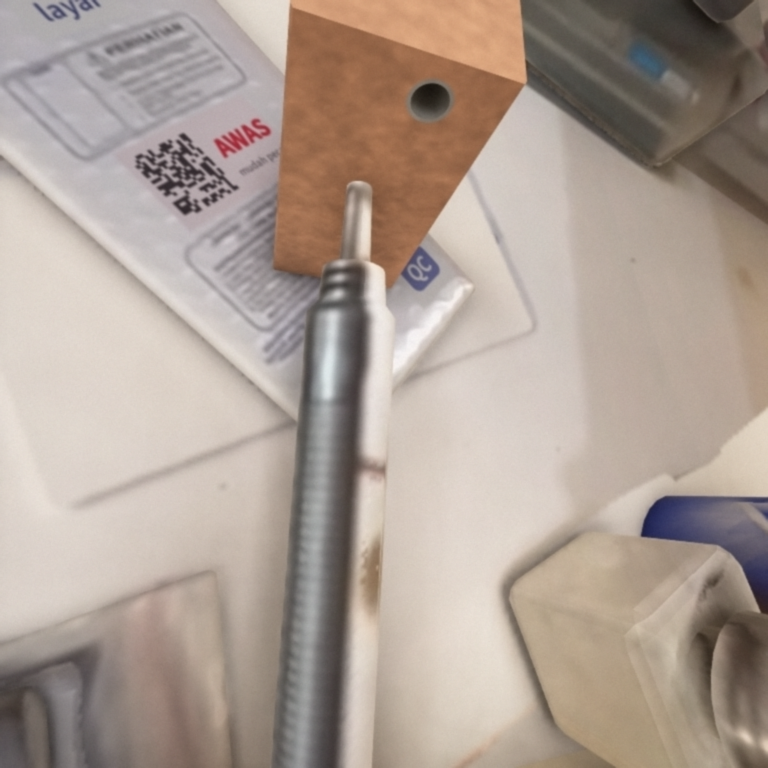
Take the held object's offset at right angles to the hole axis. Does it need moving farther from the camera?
No.

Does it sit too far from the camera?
Yes.

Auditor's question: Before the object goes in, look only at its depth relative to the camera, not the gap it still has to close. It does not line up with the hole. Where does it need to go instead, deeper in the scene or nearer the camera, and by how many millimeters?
Nearer the camera, 12.3 mm

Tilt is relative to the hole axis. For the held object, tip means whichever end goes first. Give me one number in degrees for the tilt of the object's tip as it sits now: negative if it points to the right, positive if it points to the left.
-2.1°

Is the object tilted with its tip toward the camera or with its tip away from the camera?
It's tilted 8.4° with its tip toward the camera.

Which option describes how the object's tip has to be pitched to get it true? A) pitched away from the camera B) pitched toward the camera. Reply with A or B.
A

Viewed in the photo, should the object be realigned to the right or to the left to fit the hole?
Right

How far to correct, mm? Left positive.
-12.7 mm
